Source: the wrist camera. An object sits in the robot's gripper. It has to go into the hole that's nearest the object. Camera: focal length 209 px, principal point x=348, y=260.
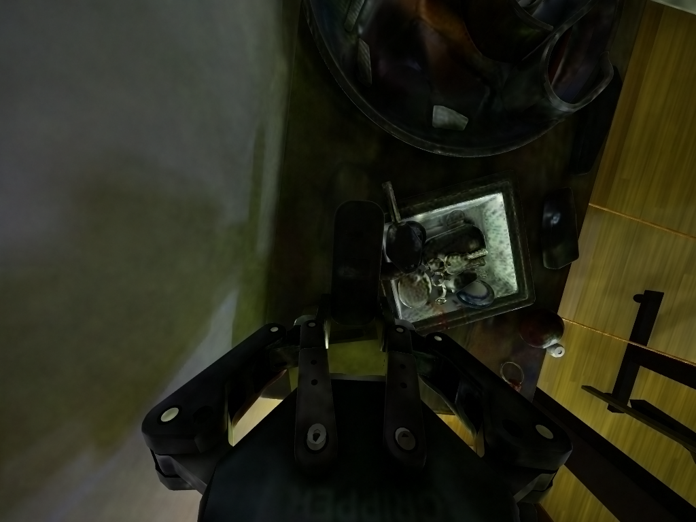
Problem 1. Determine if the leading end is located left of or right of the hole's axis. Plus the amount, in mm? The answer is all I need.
9 mm right
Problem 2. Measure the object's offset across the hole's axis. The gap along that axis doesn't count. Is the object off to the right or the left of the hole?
It's off to the right.
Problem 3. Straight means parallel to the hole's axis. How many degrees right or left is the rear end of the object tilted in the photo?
8° right.
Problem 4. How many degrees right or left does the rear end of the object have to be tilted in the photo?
8° left.
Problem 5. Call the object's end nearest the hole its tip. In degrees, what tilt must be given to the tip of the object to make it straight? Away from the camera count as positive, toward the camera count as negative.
-2°
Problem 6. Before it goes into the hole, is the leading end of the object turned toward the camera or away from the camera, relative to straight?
away
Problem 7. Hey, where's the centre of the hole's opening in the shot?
x=341, y=334
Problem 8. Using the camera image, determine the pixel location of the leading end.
x=352, y=325
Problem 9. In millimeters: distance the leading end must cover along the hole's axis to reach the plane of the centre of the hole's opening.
7 mm
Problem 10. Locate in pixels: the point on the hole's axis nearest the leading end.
x=340, y=326
